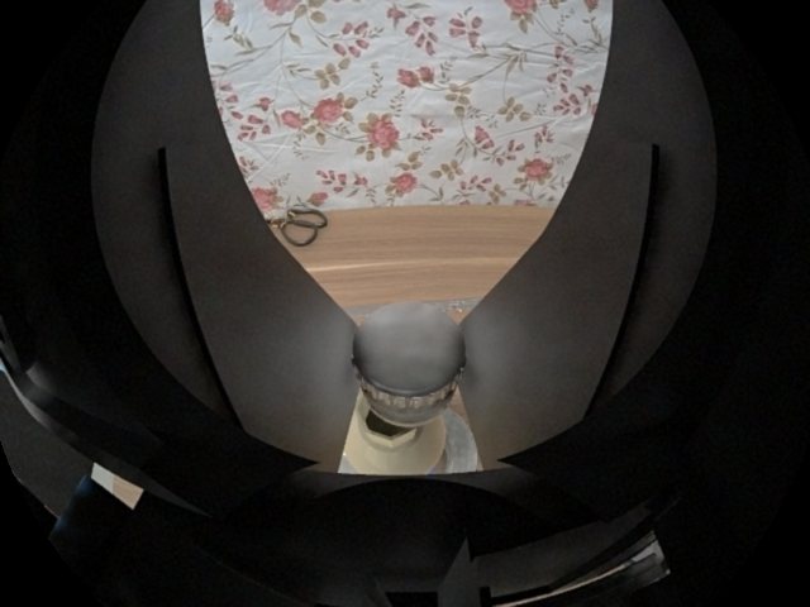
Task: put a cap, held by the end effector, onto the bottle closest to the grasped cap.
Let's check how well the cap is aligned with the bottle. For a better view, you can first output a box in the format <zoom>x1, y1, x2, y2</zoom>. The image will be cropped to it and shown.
<zoom>280, 310, 470, 500</zoom>
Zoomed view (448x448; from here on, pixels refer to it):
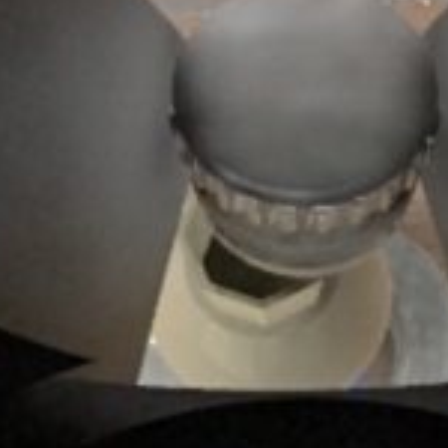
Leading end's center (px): (304, 175)
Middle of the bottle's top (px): (257, 229)
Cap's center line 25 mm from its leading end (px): (304, 94)
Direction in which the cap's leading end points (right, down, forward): [0.01, 0.64, 0.77]
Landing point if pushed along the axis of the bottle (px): (303, 202)
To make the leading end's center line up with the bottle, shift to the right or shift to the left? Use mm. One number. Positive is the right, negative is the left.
-8
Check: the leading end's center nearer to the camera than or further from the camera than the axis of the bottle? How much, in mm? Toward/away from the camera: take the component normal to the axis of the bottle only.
Further, 4 mm
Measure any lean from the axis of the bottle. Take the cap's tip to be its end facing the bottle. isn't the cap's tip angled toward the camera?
yes
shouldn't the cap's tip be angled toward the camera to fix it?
no
